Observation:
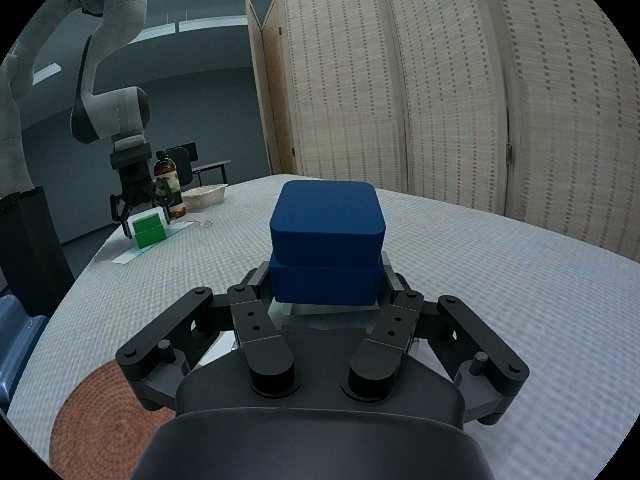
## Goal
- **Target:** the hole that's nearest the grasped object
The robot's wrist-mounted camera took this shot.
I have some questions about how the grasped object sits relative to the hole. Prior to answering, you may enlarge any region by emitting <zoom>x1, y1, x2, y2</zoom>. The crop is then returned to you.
<zoom>180, 150, 410, 380</zoom>
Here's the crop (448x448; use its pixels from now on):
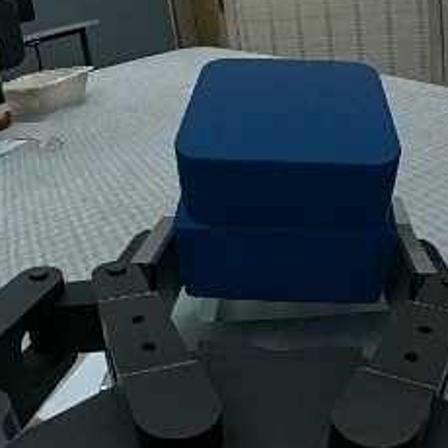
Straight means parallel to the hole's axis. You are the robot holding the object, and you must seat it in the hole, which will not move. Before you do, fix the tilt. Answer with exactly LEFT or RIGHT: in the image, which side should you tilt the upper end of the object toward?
LEFT
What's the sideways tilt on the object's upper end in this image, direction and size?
Right, 7°
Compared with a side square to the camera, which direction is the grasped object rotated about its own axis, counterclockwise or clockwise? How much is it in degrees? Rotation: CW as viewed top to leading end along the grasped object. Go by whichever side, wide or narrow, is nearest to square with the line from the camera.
0 deg
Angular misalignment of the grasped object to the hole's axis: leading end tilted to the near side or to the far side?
Far side
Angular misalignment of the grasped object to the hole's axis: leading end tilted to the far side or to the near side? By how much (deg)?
Far side, 16 deg
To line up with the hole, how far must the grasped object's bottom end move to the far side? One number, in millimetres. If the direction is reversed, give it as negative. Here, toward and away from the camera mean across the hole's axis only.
+1.3
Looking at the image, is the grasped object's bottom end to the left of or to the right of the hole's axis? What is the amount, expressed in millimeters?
Left, 3.9 mm
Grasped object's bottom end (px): (285, 231)
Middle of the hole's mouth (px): (299, 259)
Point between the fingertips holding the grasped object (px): (284, 249)
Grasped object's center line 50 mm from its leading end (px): (288, 113)
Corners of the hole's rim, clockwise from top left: (223, 223), (376, 210), (403, 308), (195, 321)
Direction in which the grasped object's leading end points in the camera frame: [-0.01, 0.78, 0.62]
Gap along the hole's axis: 13.7 mm
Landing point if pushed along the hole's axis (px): (289, 262)
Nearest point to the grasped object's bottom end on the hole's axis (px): (295, 228)
